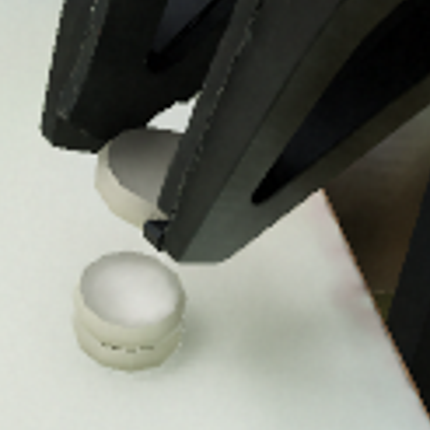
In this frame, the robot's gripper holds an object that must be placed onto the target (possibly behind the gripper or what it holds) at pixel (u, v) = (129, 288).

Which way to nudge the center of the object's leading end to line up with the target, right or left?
left
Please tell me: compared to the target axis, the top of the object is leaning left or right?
right
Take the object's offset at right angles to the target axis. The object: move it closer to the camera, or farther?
Farther
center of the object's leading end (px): (156, 192)
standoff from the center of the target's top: 21.4 mm
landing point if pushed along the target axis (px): (149, 304)
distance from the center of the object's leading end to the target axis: 3.9 mm
